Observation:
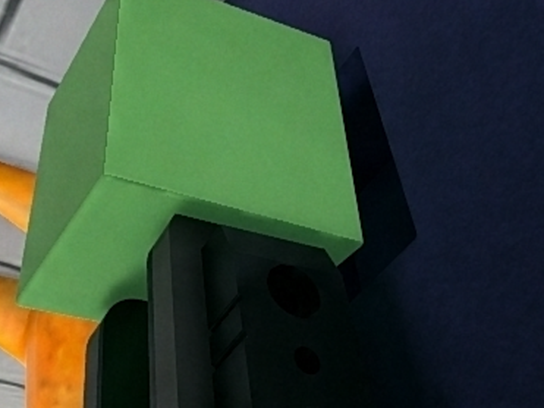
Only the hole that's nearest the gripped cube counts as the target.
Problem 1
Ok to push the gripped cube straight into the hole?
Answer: Not yet. Turn the gripped cube 6.9° counterclockwise, as seen from its tail end. Then push it straight in.
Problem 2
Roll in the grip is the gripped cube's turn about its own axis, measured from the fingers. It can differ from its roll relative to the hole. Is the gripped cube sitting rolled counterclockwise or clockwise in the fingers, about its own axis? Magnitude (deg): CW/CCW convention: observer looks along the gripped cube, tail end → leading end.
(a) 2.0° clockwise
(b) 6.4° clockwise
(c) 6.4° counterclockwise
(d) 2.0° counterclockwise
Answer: b
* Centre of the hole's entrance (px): [317, 204]
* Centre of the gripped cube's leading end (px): [285, 193]
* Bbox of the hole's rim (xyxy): [250, 44, 417, 376]
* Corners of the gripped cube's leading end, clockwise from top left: [331, 40], [366, 244], [238, 350], [230, 158]
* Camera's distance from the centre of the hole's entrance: 12.9 cm
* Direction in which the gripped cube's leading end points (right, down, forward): [0.89, 0.30, 0.35]
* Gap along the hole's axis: 5.6 mm
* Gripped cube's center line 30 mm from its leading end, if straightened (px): [107, 138]
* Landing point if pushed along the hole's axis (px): [315, 202]
